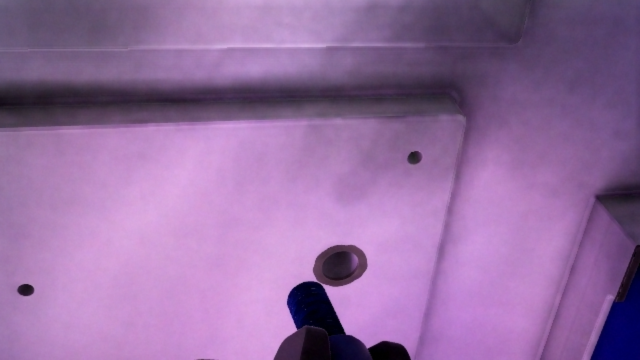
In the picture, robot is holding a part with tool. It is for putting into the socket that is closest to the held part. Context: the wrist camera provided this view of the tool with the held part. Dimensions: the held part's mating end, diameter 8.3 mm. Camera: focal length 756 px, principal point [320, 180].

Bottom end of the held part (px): [305, 296]
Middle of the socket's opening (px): [340, 266]
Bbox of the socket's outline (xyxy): [321, 251, 358, 280]
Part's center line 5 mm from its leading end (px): [311, 311]
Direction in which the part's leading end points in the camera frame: [-0.25, -0.44, 0.86]
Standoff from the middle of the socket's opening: 19.2 mm
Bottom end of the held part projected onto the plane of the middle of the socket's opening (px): [289, 237]
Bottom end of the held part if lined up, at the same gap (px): [360, 325]
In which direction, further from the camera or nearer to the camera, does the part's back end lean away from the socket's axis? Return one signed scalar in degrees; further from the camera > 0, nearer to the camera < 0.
-7
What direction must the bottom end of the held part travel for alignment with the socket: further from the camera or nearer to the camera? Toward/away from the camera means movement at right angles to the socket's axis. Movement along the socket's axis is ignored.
Further
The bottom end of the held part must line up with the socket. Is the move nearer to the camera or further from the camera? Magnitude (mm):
12.8 mm further
